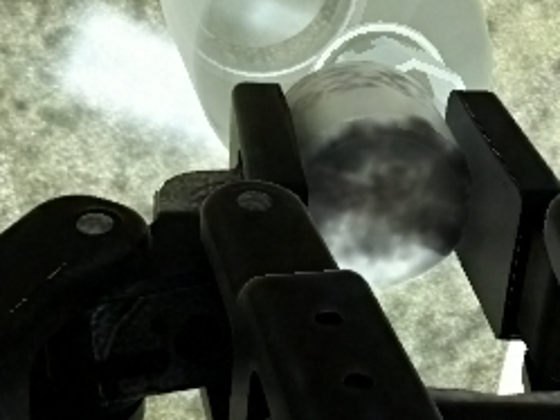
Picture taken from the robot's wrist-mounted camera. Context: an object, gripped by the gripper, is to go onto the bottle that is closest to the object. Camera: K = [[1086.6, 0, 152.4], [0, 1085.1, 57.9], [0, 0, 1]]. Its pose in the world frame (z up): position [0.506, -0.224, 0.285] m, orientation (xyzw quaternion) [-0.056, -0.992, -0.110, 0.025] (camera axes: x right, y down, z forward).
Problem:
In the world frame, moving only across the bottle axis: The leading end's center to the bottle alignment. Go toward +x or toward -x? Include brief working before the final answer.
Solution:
Move to the right ≈ 12.5 mm, along [-0.99, 0.11, 0.00]
Move toward the bottom of the picture ≈ 0.2 mm, along [0.11, 0.99, 0.00]
x: 12.5 × -0.99 + 0.2 × 0.11 = -12.4 mm
Answer: -x
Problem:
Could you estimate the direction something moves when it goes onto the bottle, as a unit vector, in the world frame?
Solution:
[0.00, 0.00, -1.00]
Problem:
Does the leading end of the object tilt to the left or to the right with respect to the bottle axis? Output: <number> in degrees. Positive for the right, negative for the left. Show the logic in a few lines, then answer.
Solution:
Leading end at [353, 143]
20 mm back along its center line: [375, 202]
If it were straight, that would be at [387, 184]
The difference has a component of 10.3 px to the left
At about 6.87 px/mm, that's 10.3 / 6.87 = 1.5 mm
Its rear end leans asin(1.5 / 20) = 4° that way, so its leading end points to the right
Answer: 4
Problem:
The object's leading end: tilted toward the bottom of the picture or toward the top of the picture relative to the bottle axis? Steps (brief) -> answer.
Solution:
Leading end at [353, 143]
20 mm back along its center line: [375, 202]
If it were straight, that would be at [387, 184]
The difference has a component of 18.9 px toward the bottom of the picture
At about 6.61 px/mm, that's 18.9 / 6.61 = 2.9 mm
Its rear end leans asin(2.9 / 20) = 8° that way, so its leading end points toward the top of the picture
Answer: Up
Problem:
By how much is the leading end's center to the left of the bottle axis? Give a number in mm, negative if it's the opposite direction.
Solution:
12.5
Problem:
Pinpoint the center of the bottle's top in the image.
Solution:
[411, 125]
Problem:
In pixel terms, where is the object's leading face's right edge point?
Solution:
[442, 144]
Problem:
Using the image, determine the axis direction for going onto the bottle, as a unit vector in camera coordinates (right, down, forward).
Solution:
[-0.06, -0.22, 0.97]
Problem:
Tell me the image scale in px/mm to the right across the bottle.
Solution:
5.8
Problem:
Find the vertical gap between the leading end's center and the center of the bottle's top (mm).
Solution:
10.1
